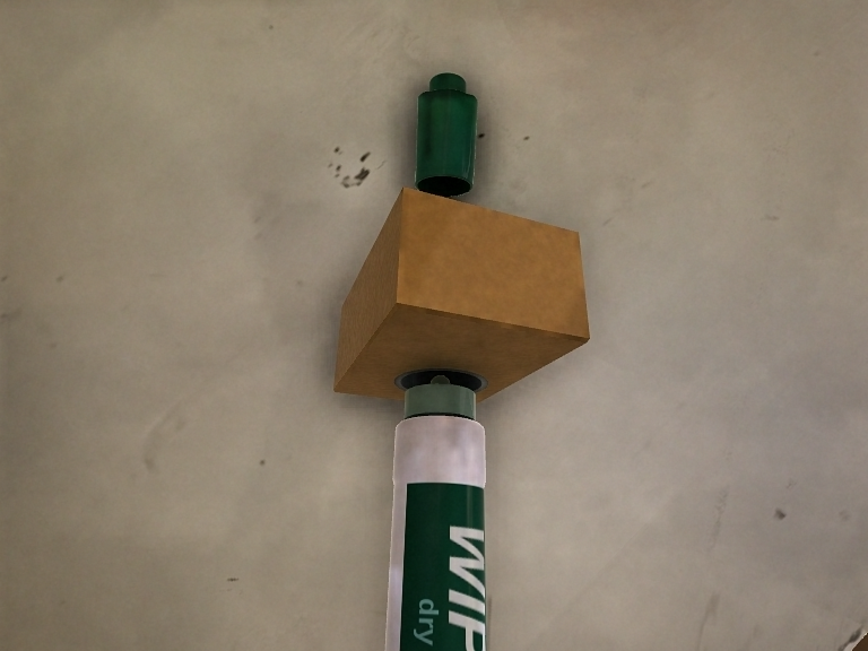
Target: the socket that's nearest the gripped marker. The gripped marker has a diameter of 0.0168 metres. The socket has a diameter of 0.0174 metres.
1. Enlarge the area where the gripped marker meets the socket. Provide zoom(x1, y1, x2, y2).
zoom(110, 201, 560, 651)
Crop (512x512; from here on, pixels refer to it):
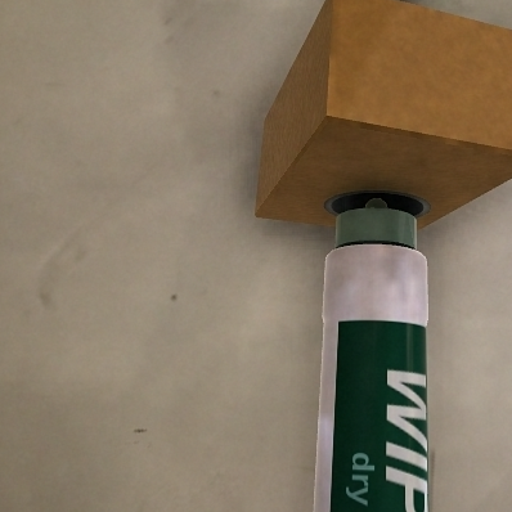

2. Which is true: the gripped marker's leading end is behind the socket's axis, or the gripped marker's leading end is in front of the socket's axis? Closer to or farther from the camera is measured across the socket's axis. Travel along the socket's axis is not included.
in front

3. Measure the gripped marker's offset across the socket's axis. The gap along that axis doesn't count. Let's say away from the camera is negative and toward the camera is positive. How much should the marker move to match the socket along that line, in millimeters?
-9 mm

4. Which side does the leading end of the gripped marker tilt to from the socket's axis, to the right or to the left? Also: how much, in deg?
0°
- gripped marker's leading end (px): (376, 198)
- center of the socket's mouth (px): (377, 207)
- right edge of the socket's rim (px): (423, 208)
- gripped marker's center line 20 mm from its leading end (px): (374, 318)
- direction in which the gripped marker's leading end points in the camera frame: [0.02, -0.91, 0.42]
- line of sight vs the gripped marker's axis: 71°
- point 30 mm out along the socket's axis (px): (374, 380)
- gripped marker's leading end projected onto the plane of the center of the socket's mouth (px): (376, 191)
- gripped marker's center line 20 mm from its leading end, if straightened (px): (374, 318)
